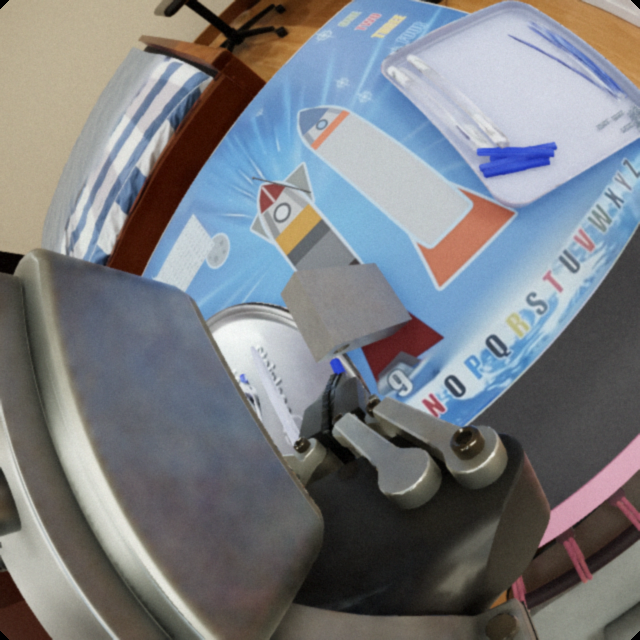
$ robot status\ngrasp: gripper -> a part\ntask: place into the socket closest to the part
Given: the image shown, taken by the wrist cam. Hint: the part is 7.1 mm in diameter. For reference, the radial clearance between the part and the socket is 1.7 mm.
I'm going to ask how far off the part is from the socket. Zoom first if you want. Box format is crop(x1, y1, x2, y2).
crop(280, 310, 380, 410)
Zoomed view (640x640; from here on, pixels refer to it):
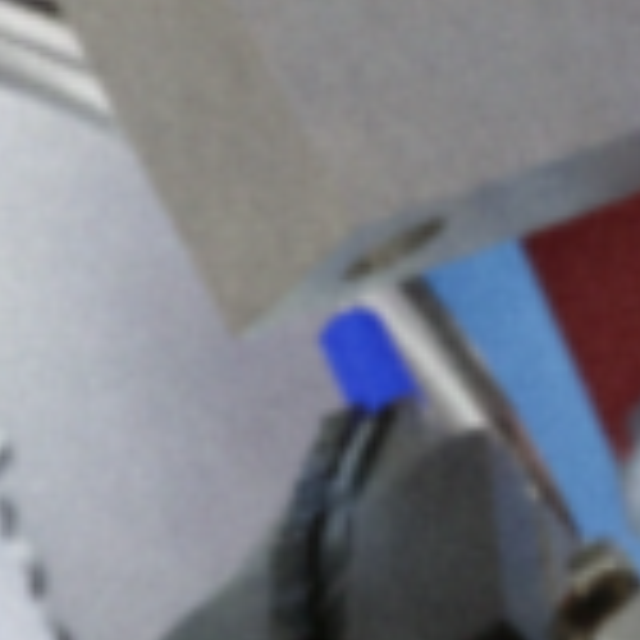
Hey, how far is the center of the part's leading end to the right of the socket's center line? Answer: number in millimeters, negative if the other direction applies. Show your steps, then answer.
Leading end at (344, 319), socket at (394, 250)
Gap along the axis ≈ 3.7 mm
Pushed straight in, it lands at (324, 283)
Its miss has a component of 77.0 px to the left
Scale that way ≈ 11.47 px/mm
Offset = 77.0 / 11.47 = 6.7 mm
Answer: -6.7
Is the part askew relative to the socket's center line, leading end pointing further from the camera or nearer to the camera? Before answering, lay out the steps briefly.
If it were straight, the part would be seen about 79° from end-on
It's seen about 66° from end-on
Its back end leans 79 - 66 = 13° nearer to the camera, so its leading end points further from the camera
Answer: further
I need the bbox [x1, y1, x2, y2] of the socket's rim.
[340, 219, 447, 281]
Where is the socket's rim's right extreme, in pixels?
(447, 220)
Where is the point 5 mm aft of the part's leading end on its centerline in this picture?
(367, 367)
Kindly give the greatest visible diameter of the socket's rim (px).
121 px
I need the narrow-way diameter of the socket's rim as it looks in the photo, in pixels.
24 px
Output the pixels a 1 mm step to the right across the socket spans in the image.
11.4
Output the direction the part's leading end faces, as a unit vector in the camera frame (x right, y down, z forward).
[-0.38, -0.75, 0.53]
